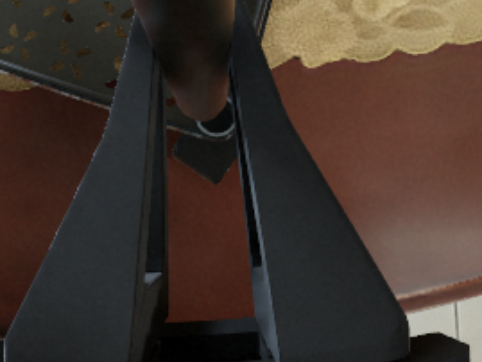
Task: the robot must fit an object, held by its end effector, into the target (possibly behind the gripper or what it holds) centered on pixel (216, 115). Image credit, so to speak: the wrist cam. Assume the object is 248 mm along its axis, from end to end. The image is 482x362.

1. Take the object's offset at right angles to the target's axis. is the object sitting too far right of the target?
no

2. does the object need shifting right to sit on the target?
yes

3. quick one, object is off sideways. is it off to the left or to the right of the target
to the left
